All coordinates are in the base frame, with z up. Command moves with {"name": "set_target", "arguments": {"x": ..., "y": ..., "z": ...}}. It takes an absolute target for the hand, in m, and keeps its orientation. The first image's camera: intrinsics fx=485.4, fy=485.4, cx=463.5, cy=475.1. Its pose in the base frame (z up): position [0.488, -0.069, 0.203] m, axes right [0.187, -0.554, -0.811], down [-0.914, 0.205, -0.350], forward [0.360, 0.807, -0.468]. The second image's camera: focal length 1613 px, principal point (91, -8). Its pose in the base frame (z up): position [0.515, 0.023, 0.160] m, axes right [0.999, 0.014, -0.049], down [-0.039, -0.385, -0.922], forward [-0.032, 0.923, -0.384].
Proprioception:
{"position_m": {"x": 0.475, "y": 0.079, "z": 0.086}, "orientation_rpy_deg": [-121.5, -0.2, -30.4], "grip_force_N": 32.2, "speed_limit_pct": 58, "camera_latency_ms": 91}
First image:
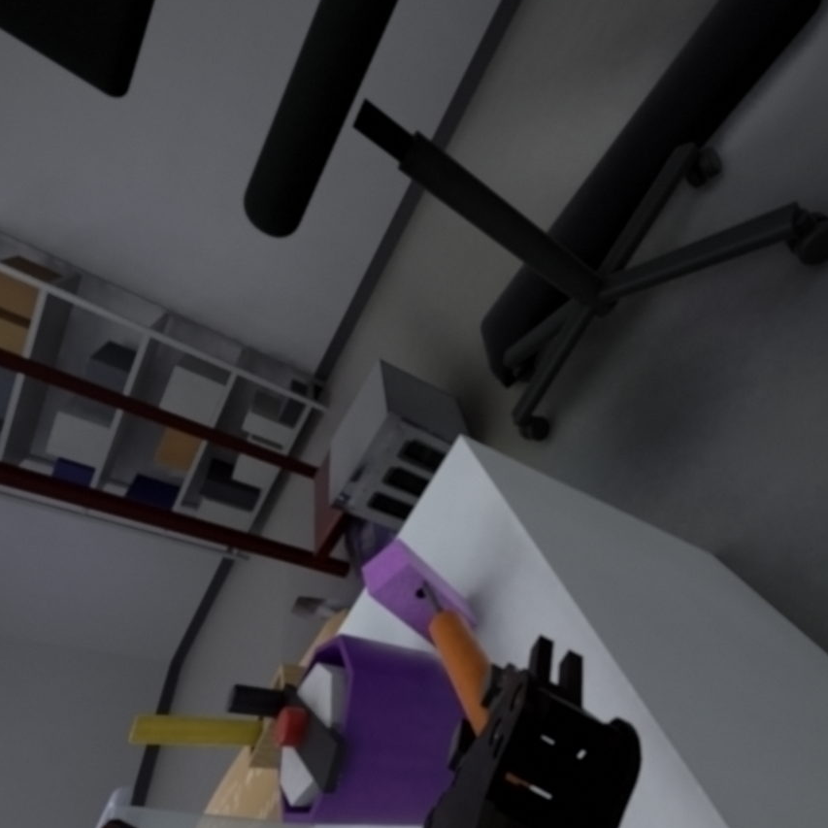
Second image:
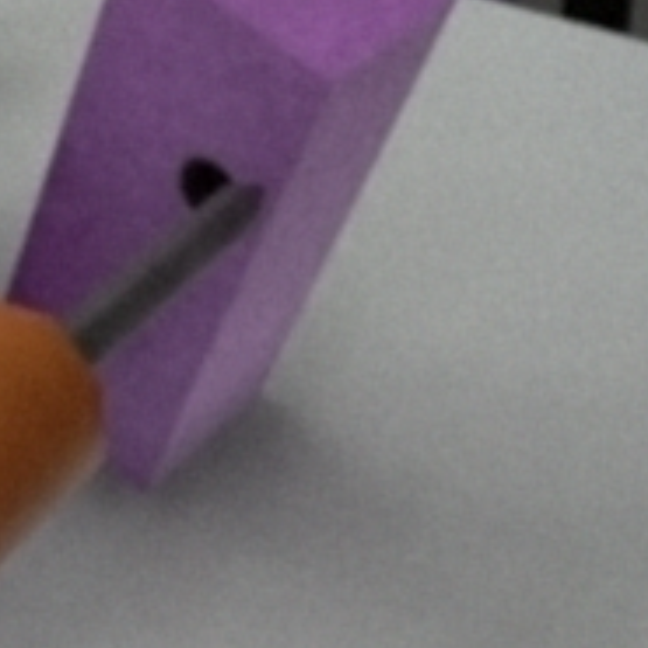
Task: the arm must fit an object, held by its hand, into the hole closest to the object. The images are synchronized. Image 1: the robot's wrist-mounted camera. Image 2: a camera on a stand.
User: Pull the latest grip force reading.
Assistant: 32.2 N
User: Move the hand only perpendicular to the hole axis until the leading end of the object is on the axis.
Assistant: {"name": "set_target", "arguments": {"x": 0.469, "y": 0.084, "z": 0.083}}
